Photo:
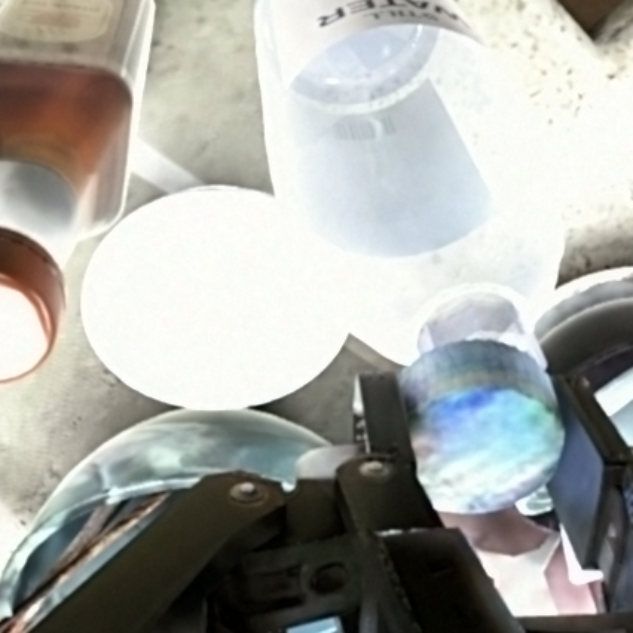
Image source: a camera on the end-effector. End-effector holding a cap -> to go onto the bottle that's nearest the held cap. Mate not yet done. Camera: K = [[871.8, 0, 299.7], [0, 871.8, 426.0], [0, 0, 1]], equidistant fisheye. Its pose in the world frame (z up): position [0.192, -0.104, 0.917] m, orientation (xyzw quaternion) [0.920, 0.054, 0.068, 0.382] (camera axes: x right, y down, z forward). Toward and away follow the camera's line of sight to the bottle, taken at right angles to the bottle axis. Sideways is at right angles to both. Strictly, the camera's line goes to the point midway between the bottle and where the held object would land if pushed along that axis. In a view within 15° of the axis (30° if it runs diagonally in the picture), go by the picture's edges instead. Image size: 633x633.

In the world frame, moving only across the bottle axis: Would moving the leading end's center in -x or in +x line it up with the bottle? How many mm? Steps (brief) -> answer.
Move right ≈ 4.9 mm, along [0.86, 0.50, 0.00]
Move away from the camera ≈ 11.1 mm, along [0.50, -0.86, 0.00]
x: 4.9 × 0.86 + 11.1 × 0.5 = 9.8 mm
So: +x, 9.8 mm
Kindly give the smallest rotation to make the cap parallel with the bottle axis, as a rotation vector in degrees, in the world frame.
[3, 6, 0]
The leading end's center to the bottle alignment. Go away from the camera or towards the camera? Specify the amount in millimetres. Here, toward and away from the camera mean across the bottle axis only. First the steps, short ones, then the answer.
Leading end at (469, 405), bottle at (485, 378)
Gap along the axis ≈ 16.7 mm
Pushed straight on, it lands at (451, 350)
Its miss has a component of 37.3 px towards the camera
Scale that way ≈ 3.38 px/mm
Offset = 37.3 / 3.38 = 11.0 mm
So: Away, 11.0 mm
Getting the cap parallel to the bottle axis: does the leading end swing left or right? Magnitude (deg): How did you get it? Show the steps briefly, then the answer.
Leading end at (469, 405)
10 mm back along its center line: (476, 440)
If it were straight, that would be at (481, 443)
The difference has a component of 3.6 px left
At about 5.33 px/mm, that's 3.6 / 5.33 = 0.7 mm
Its back end leans asin(0.7 / 10) = 4° that way, so its leading end points right
So: Left, 4°
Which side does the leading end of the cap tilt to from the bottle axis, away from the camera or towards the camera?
Away
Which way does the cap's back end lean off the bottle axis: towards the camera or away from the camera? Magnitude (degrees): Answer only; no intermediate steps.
Towards, 6°
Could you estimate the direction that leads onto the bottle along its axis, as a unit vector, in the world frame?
[0.00, 0.00, -1.00]
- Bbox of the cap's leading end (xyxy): [385, 337, 552, 466]
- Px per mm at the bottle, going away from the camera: 3.2
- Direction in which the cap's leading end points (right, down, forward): [0.01, -0.66, 0.75]
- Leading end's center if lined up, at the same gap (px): (504, 433)
